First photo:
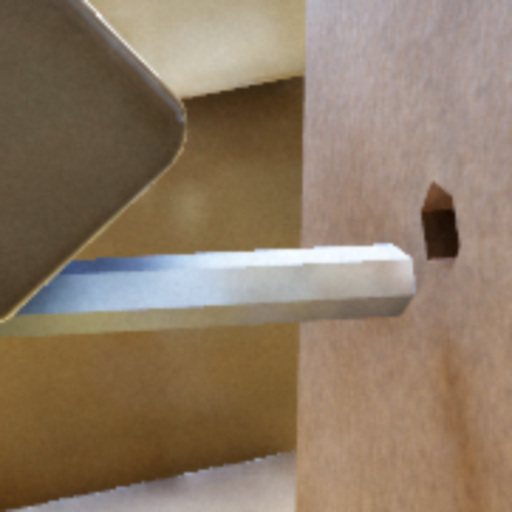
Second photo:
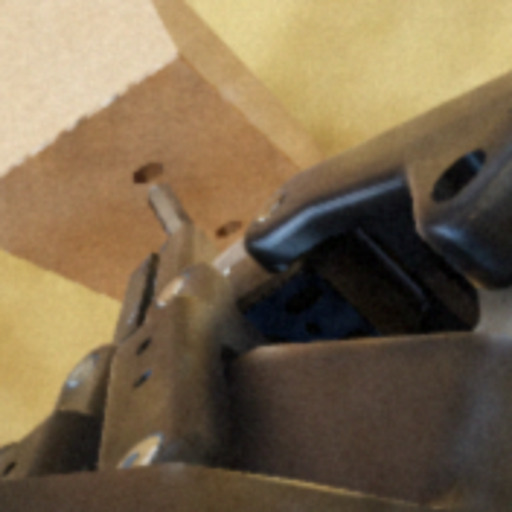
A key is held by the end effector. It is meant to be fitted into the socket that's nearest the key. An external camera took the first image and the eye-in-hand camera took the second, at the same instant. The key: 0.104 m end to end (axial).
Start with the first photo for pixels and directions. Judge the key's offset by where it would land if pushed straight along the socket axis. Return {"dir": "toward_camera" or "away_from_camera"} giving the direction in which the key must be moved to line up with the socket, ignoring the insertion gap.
{"dir": "toward_camera"}
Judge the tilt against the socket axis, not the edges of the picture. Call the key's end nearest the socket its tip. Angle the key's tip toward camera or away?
toward
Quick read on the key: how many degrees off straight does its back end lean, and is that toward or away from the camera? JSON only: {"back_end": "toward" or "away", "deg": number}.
{"back_end": "toward", "deg": 9}
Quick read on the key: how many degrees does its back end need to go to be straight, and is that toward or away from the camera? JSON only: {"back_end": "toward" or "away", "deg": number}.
{"back_end": "away", "deg": 9}
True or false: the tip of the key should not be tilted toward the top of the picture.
False
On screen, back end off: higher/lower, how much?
Higher, 3°
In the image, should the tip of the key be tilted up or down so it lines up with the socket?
up
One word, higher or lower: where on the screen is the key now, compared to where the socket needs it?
lower
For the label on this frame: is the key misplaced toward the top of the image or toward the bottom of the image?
Bottom
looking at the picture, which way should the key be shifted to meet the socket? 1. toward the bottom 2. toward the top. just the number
2
